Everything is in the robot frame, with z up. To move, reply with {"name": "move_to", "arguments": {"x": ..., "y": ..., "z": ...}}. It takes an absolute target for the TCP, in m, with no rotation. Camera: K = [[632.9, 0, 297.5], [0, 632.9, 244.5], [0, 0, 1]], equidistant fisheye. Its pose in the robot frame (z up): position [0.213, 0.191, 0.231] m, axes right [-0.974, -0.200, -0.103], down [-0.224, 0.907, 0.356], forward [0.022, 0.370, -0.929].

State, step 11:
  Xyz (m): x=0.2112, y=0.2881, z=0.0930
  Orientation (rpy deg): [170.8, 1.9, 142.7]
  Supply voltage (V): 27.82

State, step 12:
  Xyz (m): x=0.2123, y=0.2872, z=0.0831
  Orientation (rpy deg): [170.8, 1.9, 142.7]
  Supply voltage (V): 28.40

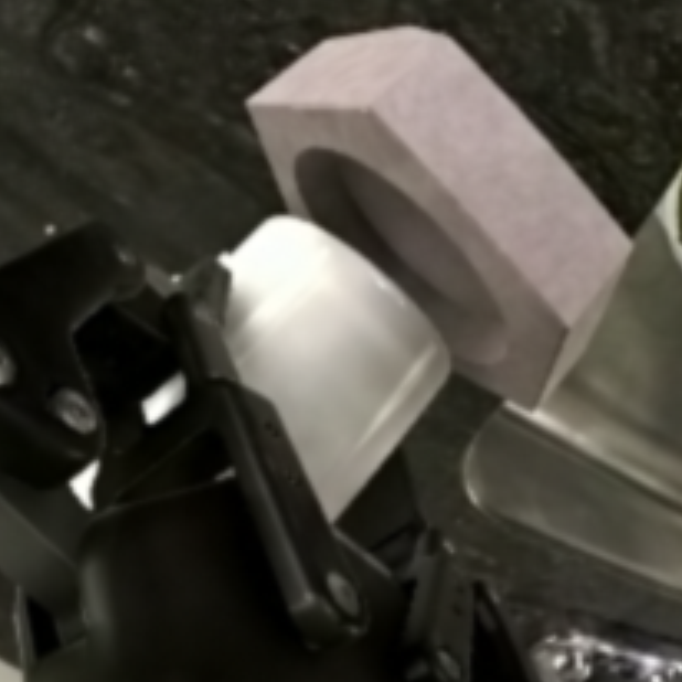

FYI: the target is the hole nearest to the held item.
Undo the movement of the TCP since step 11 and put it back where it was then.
{"name": "move_to", "arguments": {"x": 0.2112, "y": 0.2881, "z": 0.0930}}
